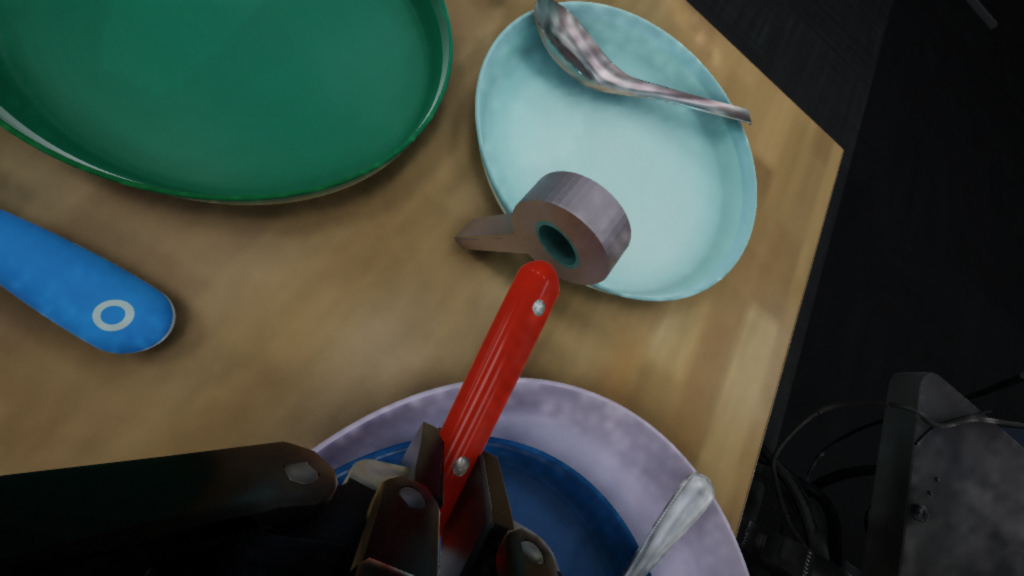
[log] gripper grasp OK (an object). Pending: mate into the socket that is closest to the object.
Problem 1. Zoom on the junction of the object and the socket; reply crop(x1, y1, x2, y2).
crop(360, 120, 660, 420)
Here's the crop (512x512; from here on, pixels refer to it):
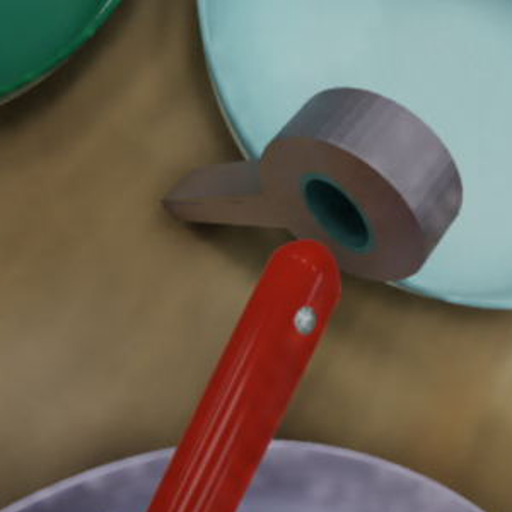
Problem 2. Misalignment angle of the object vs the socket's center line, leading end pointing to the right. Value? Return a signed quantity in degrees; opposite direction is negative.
-11
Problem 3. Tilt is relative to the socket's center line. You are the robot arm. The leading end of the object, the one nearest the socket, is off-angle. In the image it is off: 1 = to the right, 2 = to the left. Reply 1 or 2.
2
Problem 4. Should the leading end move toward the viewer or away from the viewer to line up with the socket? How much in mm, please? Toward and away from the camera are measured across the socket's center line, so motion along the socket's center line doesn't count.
1 mm away
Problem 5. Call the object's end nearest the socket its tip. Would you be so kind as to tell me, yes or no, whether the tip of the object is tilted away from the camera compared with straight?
No
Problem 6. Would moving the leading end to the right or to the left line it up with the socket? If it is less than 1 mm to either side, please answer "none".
Left
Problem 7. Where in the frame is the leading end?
(322, 244)
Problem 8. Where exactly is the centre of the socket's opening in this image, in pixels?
(336, 214)
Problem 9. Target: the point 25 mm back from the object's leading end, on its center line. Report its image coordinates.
(265, 354)
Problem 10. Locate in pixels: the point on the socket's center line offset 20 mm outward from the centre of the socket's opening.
(280, 284)
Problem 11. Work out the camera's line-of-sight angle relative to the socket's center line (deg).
59
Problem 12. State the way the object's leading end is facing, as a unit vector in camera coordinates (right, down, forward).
[0.45, -0.85, 0.28]
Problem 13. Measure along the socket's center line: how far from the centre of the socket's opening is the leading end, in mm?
8 mm
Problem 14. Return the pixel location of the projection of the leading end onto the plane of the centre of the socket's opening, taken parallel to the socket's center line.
(343, 217)
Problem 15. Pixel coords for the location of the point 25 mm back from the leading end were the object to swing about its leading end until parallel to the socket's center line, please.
(247, 338)
